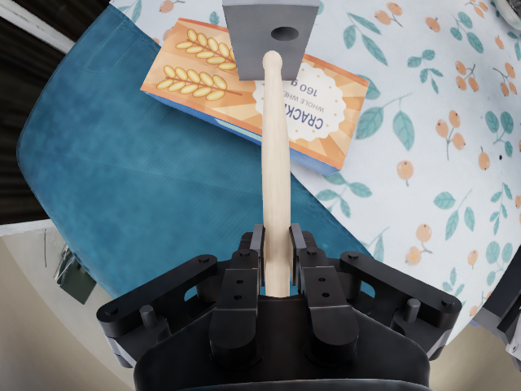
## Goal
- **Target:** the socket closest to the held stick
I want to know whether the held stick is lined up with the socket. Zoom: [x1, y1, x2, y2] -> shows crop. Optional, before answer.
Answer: [200, 10, 330, 140]
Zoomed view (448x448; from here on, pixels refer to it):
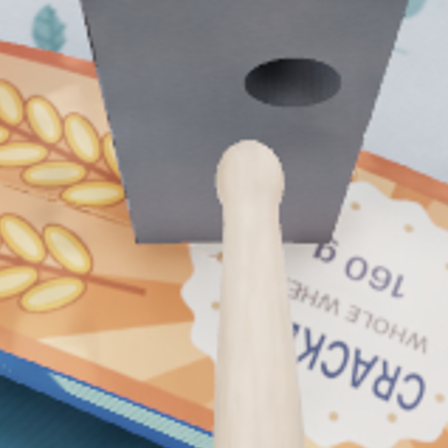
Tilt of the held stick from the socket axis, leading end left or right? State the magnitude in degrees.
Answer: 0.6 deg left
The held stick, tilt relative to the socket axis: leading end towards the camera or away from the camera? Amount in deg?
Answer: 9.2 deg towards
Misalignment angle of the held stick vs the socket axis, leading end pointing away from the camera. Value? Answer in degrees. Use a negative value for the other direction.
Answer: -9.2
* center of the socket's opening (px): (292, 83)
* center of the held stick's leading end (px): (248, 142)
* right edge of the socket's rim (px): (341, 83)
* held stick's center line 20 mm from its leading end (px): (252, 254)
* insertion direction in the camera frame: [-0.01, -1.00, -0.05]
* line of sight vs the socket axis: 57.0 deg
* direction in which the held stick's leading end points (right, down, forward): [-0.03, -0.98, -0.20]
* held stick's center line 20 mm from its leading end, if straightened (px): (250, 248)
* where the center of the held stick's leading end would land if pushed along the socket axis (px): (246, 84)
